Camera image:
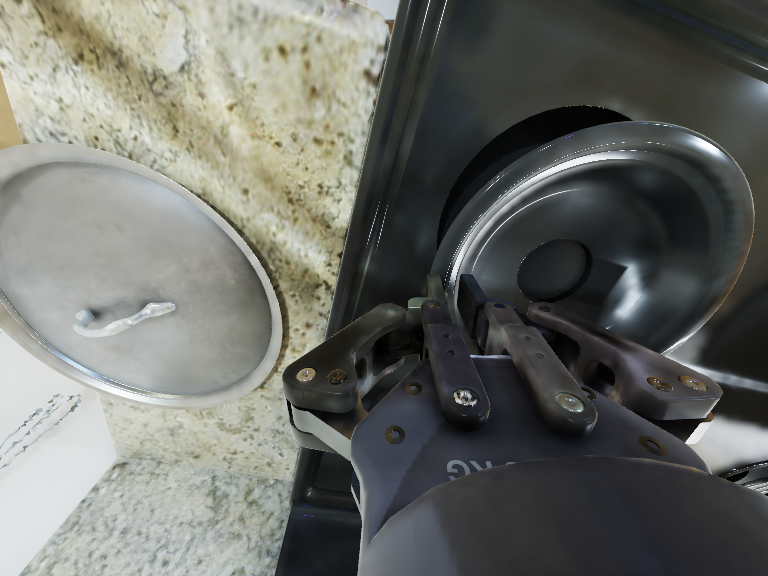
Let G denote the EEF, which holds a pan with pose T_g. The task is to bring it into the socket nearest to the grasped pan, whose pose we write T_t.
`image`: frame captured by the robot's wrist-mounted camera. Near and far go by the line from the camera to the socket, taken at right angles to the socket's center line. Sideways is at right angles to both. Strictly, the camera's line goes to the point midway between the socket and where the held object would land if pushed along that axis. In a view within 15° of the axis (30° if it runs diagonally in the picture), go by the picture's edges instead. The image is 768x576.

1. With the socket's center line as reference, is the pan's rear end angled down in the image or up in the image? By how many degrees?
Up, 1.3 degrees
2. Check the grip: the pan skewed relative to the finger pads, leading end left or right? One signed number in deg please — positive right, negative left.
-3.6
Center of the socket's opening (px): (544, 234)
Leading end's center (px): (550, 270)
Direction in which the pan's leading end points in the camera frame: [-0.02, -0.47, 0.88]
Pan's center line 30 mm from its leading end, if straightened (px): (574, 290)
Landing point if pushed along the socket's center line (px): (533, 256)
